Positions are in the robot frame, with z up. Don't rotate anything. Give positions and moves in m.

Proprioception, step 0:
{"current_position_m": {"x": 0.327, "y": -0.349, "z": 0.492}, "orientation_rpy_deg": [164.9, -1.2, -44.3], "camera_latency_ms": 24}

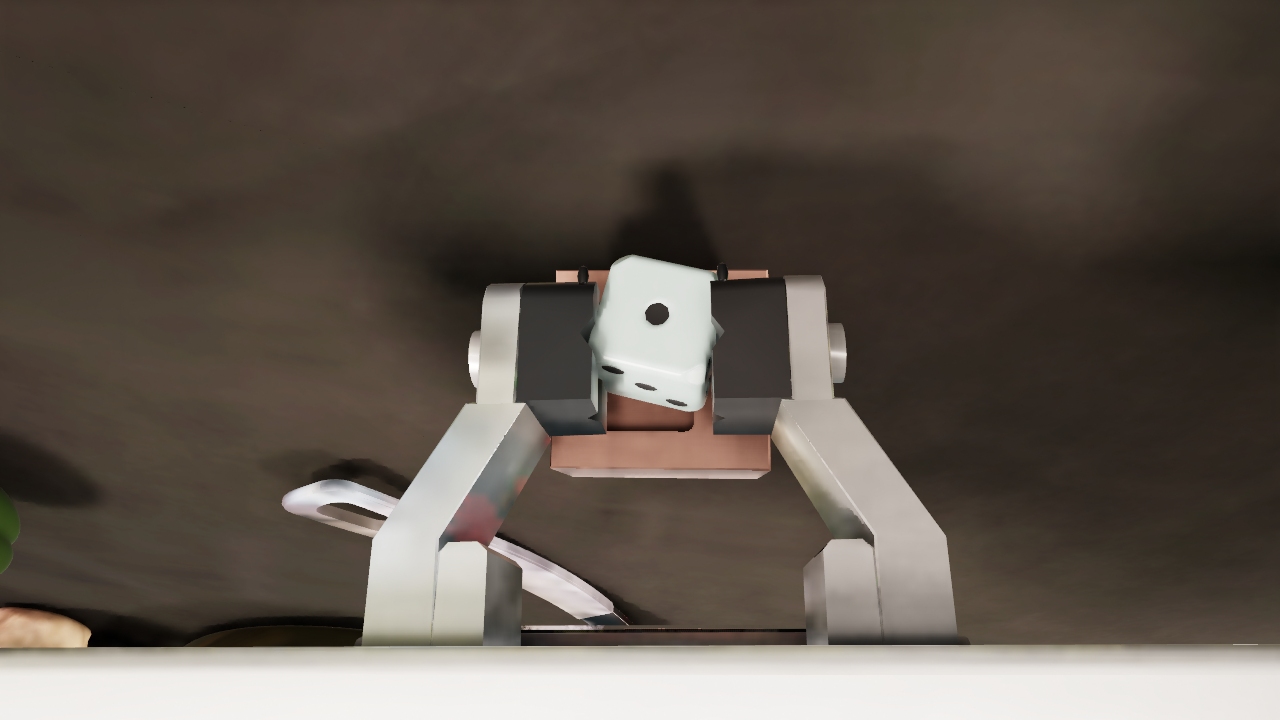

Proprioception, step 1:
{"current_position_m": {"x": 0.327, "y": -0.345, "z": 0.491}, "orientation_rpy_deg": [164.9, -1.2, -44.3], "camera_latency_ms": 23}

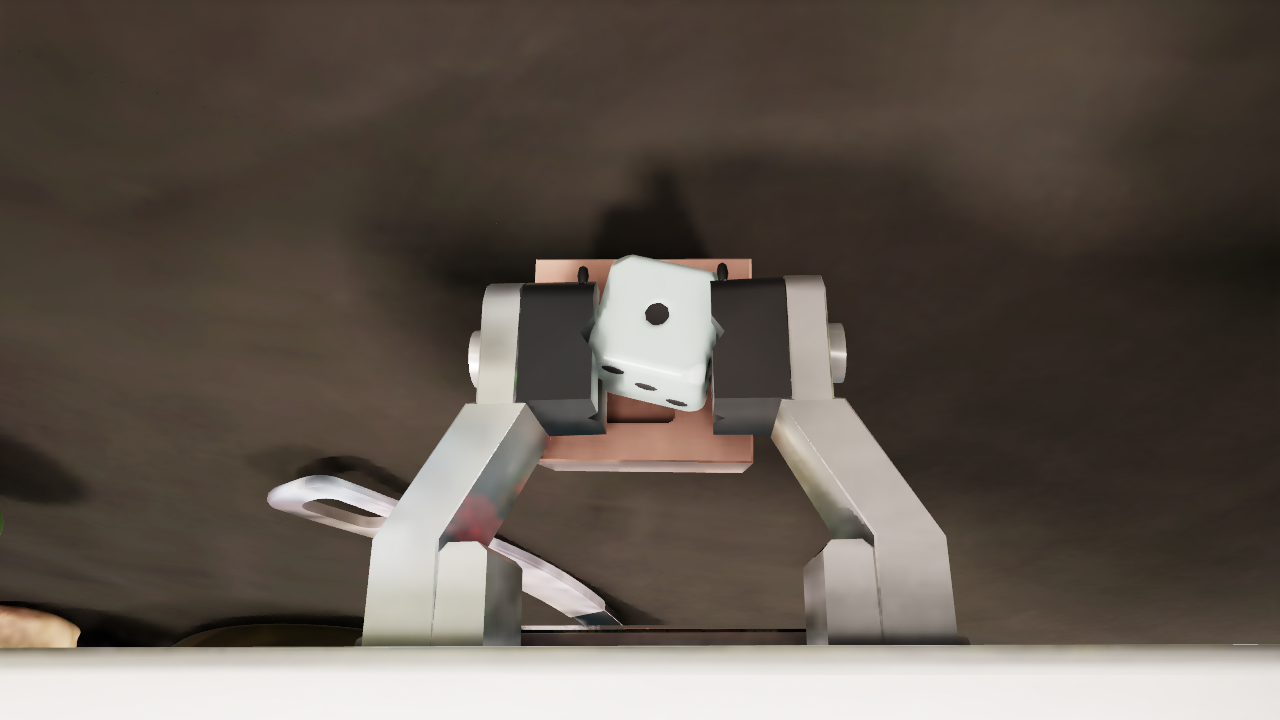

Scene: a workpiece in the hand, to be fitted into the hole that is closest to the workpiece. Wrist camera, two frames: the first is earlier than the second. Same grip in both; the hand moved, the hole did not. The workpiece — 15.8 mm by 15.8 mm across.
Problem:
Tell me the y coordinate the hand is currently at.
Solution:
-0.345
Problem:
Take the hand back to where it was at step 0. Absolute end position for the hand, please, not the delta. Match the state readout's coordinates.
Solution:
{"x": 0.327, "y": -0.349, "z": 0.492}
